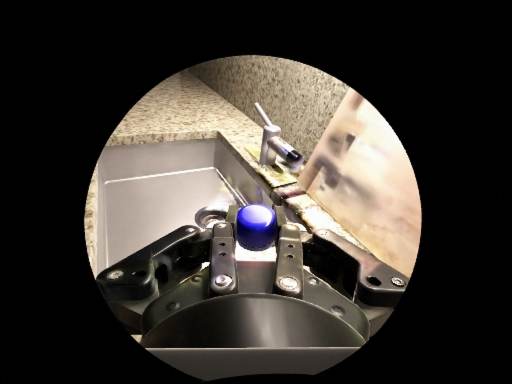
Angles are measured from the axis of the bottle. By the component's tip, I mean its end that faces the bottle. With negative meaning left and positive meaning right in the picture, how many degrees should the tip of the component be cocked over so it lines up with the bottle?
-8°

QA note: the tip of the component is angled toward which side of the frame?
Right

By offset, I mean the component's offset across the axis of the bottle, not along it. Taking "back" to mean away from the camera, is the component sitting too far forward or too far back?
too far back

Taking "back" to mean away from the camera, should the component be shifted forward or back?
forward

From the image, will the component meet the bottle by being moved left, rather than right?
Yes

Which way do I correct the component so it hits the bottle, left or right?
left
